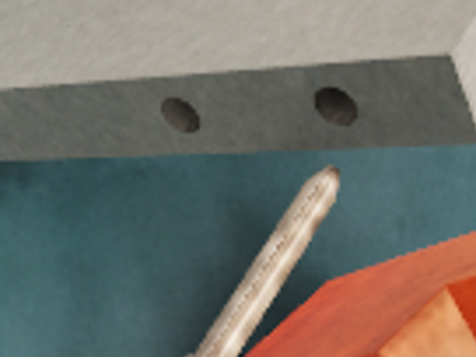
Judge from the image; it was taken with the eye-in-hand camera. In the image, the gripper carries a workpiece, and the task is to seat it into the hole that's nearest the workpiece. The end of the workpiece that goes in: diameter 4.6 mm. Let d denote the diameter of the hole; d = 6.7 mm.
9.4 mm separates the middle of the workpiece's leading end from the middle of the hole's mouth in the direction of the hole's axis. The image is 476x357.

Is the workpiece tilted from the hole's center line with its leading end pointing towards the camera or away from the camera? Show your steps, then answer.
If it were straight, the workpiece would be seen about 50° from end-on
It's seen about 58° from end-on
Its tail end leans 58 - 50 = 8° away from the camera, so its leading end points towards the camera
So: Towards
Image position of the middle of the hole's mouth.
(335, 106)
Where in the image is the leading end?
(333, 170)
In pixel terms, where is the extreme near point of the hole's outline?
(345, 92)
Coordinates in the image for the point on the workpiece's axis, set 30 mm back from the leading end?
(221, 345)
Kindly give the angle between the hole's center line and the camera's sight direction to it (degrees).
48 degrees
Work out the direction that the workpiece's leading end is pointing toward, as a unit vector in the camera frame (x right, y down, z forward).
[0.51, -0.81, 0.30]
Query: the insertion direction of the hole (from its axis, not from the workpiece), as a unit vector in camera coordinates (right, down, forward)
[0.48, -0.77, 0.42]
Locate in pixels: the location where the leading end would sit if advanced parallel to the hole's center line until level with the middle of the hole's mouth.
(363, 124)
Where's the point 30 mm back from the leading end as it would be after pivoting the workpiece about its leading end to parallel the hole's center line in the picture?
(228, 332)
